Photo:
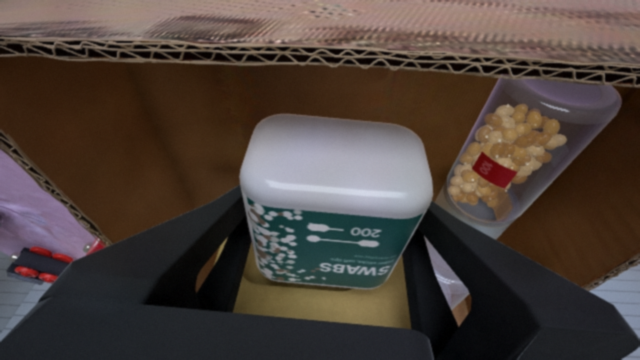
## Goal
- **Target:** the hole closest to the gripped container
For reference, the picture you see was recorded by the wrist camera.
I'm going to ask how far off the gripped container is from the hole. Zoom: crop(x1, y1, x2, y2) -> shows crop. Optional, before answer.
crop(180, 20, 520, 360)
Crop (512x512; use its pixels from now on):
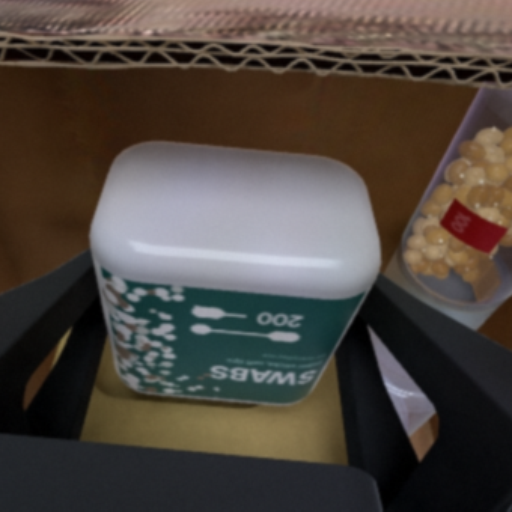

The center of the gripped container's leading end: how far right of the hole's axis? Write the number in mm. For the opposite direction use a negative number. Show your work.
Leading end at (217, 338), hole at (186, 344)
Gap along the axis ≈ 11.0 mm
Pushed straight in, it lands at (216, 353)
Its miss has a component of 30.0 px right
Scale that way ≈ 2.92 px/mm
Offset = 30.0 / 2.92 = 10.3 mm
Answer: 10.3

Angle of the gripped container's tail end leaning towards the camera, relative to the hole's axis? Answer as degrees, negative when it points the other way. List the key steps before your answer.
If it were straight, the gripped container would be seen about 29° from end-on
It's seen about 30° from end-on
Its tail end leans 30 - 29 = 1° farther from the camera, so its leading end points closer to the camera
Answer: -1

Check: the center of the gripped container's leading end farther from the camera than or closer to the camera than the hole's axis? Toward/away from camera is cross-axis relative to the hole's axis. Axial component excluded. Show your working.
Leading end at (217, 338), hole at (186, 344)
Gap along the axis ≈ 11.0 mm
Pushed straight in, it lands at (216, 353)
Its miss has a component of 10.6 px closer to the camera
Scale that way ≈ 2.67 px/mm
Offset = 10.6 / 2.67 = 4.0 mm
Answer: closer

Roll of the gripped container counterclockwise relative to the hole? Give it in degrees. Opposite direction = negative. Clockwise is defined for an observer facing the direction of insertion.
1

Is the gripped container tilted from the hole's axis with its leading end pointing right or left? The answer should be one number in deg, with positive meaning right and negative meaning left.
-3

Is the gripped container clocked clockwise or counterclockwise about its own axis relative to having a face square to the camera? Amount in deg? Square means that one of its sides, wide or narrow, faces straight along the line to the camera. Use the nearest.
counterclockwise, 5°
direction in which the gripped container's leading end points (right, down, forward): [-0.07, 0.66, 0.75]
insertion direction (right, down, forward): [-0.01, 0.65, 0.76]
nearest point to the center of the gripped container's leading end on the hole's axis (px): (185, 327)
